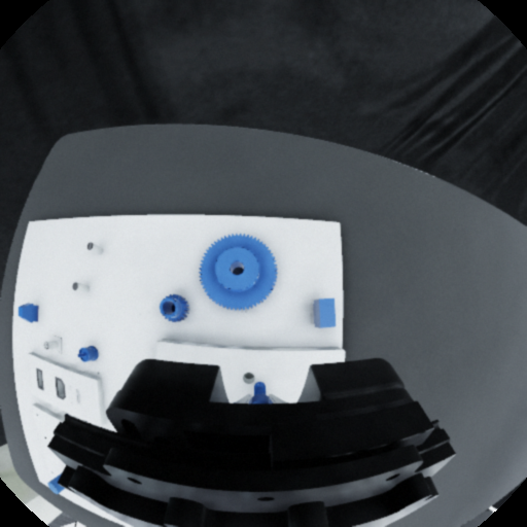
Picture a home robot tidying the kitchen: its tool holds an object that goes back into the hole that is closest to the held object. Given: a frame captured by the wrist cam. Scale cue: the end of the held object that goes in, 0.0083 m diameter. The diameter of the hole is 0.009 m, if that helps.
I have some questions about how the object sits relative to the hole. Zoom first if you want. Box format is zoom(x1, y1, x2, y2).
zoom(210, 330, 320, 440)
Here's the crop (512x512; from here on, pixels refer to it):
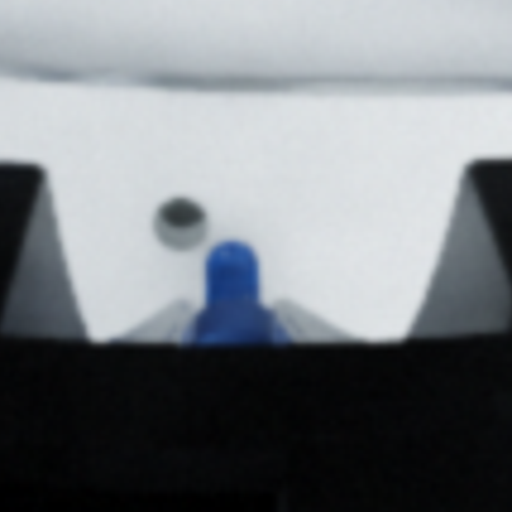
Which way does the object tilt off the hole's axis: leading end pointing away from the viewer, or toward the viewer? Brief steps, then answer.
Leading end at (231, 259)
20 mm back along its center line: (233, 329)
If it were straight, that would be at (235, 298)
The difference has a component of 32.6 px away from the viewer
At about 6.27 px/mm, that's 32.6 / 6.27 = 5.2 mm
Its tail end leans asin(5.2 / 20) = 15° that way, so its leading end points toward the viewer
Answer: Toward
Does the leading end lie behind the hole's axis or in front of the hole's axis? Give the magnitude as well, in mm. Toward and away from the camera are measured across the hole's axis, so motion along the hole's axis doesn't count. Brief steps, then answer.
Leading end at (231, 259), hole at (180, 224)
Gap along the axis ≈ 2.0 mm
Pushed straight in, it lands at (231, 256)
Its miss has a component of 31.6 px away from the viewer
Scale that way ≈ 5.74 px/mm
Offset = 31.6 / 5.74 = 5.5 mm
Answer: Behind, 5.5 mm
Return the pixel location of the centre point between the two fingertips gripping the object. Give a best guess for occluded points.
(228, 321)
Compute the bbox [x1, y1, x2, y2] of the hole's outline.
[152, 198, 208, 250]
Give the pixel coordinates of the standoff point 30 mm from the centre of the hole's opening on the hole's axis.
(175, 280)
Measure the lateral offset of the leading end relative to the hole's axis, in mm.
9.9 mm
